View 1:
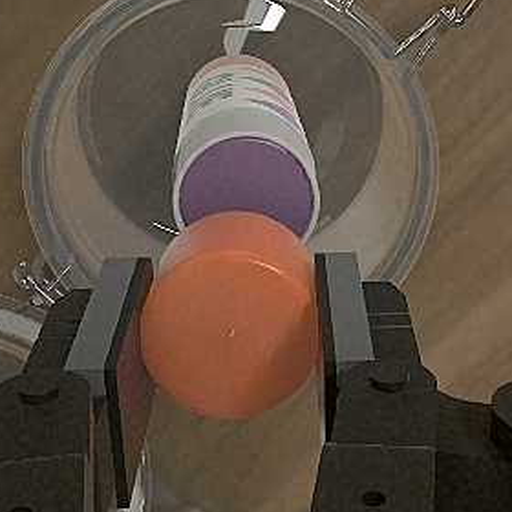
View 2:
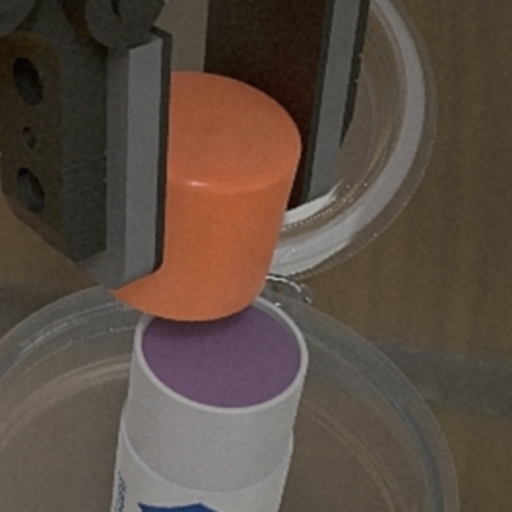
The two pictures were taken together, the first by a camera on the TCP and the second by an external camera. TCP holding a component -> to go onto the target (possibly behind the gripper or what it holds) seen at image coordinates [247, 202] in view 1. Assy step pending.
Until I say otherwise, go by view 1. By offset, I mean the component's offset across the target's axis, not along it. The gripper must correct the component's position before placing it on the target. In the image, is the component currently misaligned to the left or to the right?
To the left
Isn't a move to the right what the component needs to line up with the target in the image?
Yes
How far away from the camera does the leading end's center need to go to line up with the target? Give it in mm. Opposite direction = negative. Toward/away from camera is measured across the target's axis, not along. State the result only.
-13.3
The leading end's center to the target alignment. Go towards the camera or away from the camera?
Towards
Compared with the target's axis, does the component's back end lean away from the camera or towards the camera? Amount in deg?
2.1° towards
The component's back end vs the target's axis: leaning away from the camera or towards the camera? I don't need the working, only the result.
Towards
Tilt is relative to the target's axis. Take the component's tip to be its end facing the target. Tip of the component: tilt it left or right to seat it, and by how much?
Left by 3.1°
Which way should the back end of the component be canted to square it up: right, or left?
It should be canted right.
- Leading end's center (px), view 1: (237, 289)
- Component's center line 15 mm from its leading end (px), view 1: (233, 317)
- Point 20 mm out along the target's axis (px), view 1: (249, 235)
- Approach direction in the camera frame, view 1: [-0.16, -0.28, 0.95]
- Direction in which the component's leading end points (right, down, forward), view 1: [-0.10, -0.24, 0.96]
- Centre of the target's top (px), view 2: (220, 345)
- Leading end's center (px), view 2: (176, 255)
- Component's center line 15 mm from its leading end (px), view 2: (193, 178)
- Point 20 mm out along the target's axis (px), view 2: (237, 244)
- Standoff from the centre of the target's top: 6.3 mm
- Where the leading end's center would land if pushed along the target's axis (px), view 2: (172, 285)
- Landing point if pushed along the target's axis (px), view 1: (237, 277)
